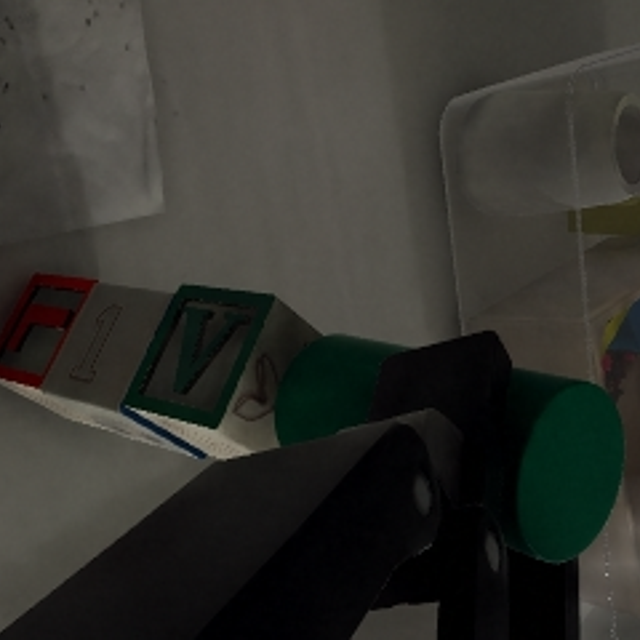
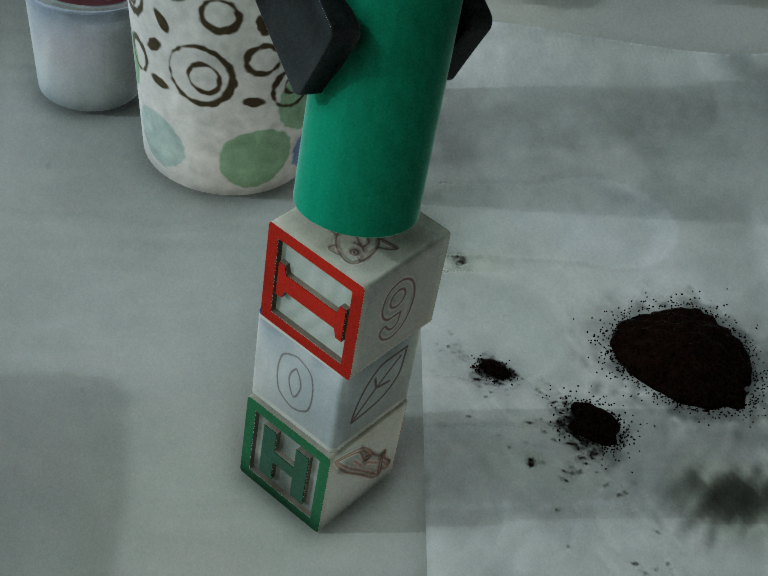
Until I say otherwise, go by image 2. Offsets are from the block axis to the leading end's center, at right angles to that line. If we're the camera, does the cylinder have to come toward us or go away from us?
away from us

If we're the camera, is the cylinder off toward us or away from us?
toward us

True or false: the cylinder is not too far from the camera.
True

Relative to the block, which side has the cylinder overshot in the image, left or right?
Left

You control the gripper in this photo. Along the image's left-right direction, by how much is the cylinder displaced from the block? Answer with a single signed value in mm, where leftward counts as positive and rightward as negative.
+2 mm

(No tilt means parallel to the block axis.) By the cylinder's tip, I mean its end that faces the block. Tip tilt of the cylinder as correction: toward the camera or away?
As correction, the tip should be tilted 10° away from the camera.

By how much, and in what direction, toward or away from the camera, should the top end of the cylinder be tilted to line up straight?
10° toward the camera
